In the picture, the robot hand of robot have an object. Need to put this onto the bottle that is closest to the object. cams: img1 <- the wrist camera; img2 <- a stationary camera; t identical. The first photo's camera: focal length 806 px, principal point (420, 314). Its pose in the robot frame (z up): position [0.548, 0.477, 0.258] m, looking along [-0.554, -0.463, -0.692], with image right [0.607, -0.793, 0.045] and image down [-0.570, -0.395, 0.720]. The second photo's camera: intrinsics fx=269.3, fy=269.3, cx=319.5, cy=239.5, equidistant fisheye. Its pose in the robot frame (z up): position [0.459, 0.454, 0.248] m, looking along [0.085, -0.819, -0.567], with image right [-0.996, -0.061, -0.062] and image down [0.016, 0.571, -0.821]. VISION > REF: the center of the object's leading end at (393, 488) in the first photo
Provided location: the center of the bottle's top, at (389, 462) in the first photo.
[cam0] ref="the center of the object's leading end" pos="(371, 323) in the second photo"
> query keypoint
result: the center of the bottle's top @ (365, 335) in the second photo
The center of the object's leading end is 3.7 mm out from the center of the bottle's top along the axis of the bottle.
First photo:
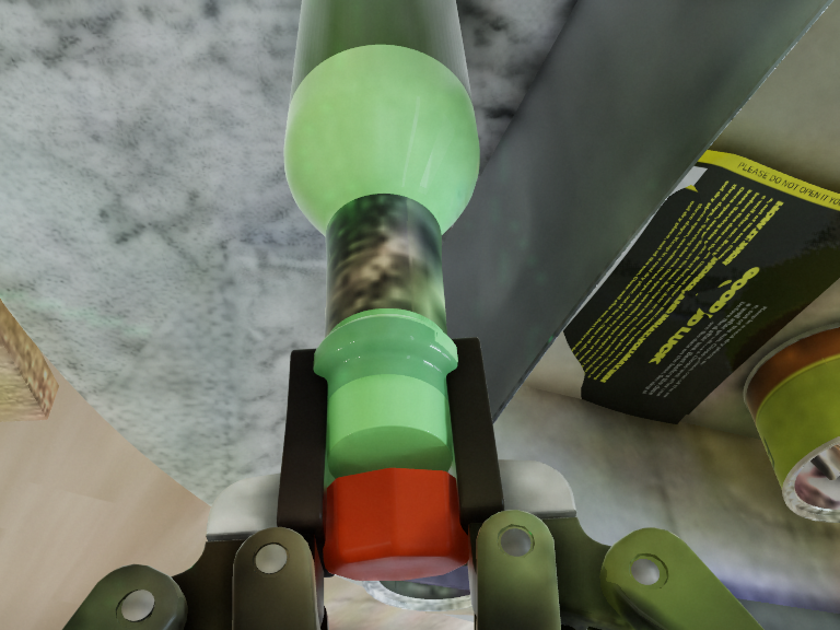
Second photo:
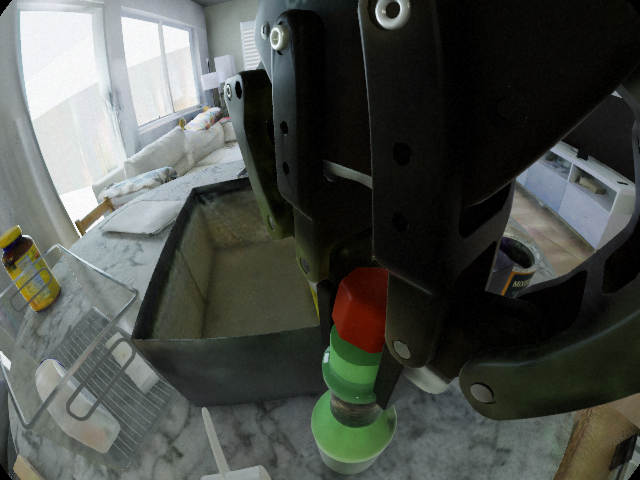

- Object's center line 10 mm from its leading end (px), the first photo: (396, 547)
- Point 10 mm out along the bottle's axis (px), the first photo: (391, 514)
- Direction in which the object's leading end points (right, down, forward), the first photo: [-0.07, -0.88, 0.47]
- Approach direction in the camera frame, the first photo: [-0.04, -0.72, 0.69]
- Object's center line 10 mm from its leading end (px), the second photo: (380, 297)
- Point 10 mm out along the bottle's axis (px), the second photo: (367, 315)
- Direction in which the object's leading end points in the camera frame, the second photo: [-0.15, 0.90, 0.41]
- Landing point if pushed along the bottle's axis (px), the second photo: (370, 330)
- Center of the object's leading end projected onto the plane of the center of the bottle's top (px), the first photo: (392, 470)
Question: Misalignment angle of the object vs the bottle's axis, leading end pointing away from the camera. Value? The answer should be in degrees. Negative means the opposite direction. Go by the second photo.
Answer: -13
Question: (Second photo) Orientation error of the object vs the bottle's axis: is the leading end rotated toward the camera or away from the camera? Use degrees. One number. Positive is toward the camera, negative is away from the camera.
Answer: +13
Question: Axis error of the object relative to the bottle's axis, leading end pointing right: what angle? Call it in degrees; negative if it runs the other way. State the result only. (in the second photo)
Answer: -10
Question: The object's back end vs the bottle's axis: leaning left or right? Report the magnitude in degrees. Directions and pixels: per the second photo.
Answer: 10 deg right
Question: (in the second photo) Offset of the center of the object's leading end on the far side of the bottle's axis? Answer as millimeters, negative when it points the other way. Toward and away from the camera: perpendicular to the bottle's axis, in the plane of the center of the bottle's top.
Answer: +2
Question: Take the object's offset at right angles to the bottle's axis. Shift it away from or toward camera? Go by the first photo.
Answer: Toward
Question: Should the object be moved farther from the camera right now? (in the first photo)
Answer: No
